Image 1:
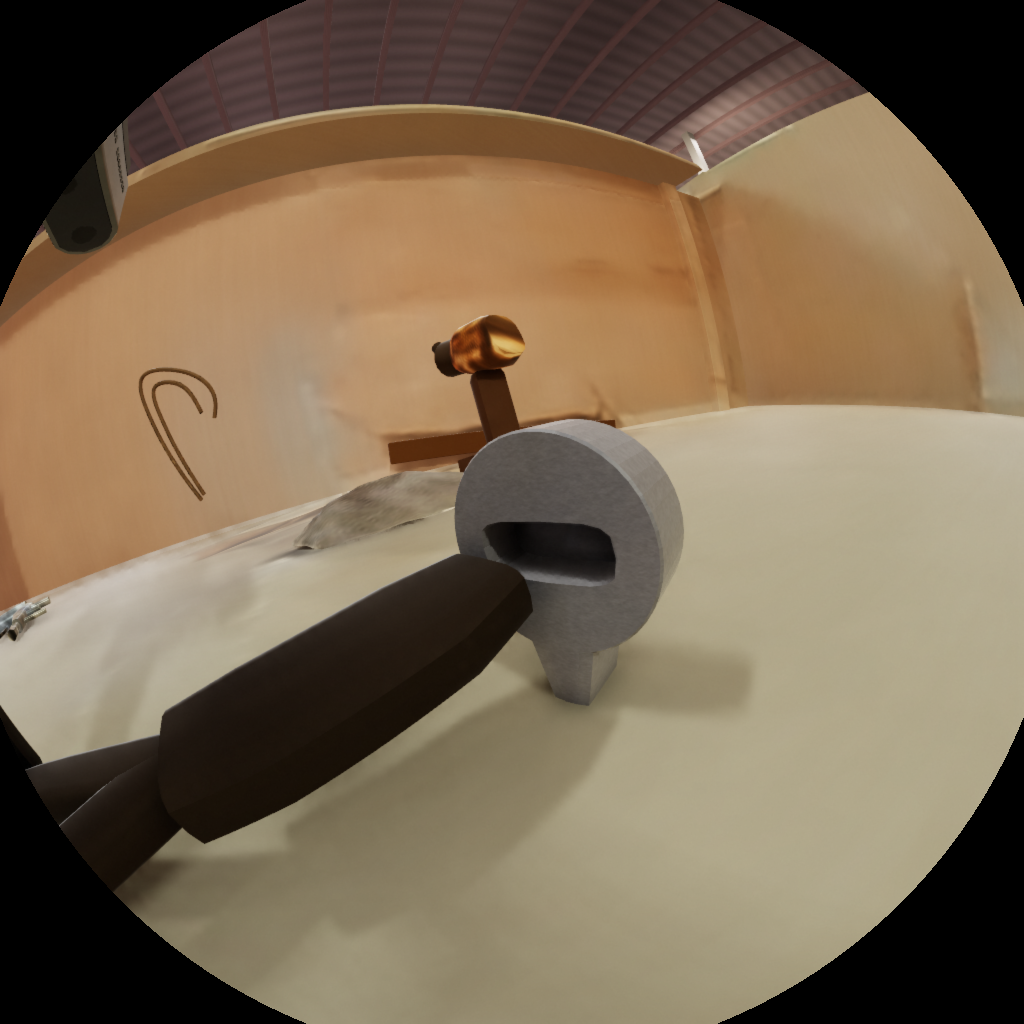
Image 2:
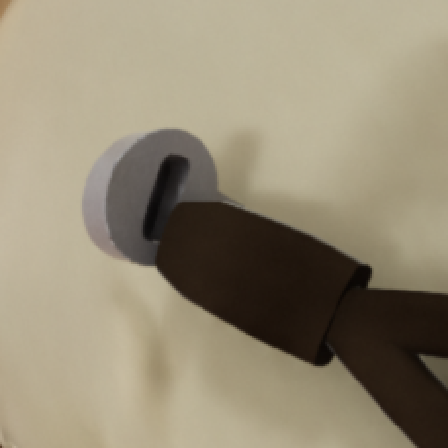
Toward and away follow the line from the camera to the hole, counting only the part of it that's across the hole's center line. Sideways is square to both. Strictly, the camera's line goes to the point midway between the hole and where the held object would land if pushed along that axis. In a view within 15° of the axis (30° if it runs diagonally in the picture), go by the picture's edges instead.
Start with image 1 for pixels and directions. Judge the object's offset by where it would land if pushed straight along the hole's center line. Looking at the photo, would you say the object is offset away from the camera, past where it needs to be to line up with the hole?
Yes
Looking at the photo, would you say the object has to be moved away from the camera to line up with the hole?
No
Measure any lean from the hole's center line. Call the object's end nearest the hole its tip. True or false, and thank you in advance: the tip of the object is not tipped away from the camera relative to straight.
True
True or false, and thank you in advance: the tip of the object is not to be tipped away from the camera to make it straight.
False
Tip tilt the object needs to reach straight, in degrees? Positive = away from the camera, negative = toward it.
+8°
